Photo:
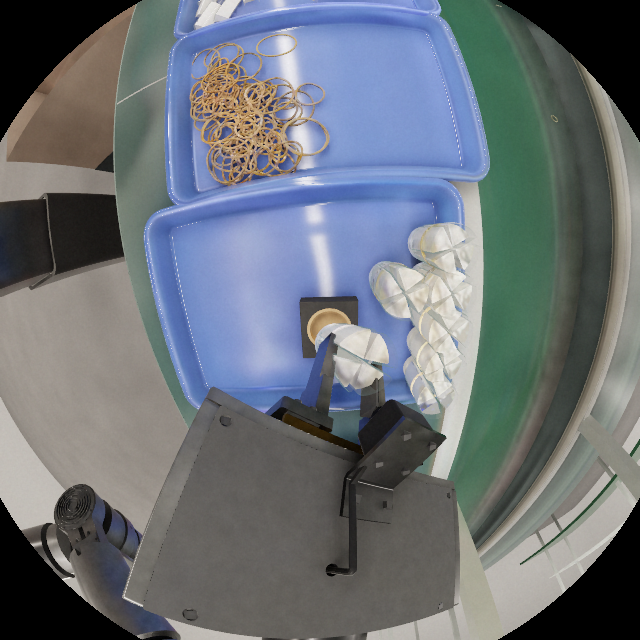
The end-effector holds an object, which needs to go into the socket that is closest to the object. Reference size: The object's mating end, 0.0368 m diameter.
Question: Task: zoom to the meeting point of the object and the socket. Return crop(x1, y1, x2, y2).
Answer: crop(250, 260, 430, 440)
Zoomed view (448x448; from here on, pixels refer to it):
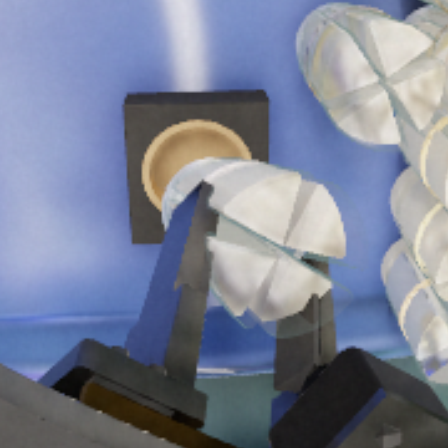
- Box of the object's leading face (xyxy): [160, 157, 256, 255]
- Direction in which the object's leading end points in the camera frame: [-0.23, -0.08, 0.97]
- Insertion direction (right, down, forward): [0.01, -0.34, 0.94]
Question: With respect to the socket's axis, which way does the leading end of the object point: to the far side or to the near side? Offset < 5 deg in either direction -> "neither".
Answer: Far side
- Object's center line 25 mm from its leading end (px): (231, 220)
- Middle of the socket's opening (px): (197, 173)
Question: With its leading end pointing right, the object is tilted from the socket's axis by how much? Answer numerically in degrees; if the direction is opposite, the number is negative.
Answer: -15.1
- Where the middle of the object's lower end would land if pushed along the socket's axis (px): (206, 173)
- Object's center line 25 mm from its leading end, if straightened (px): (212, 239)
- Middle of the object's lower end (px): (209, 207)
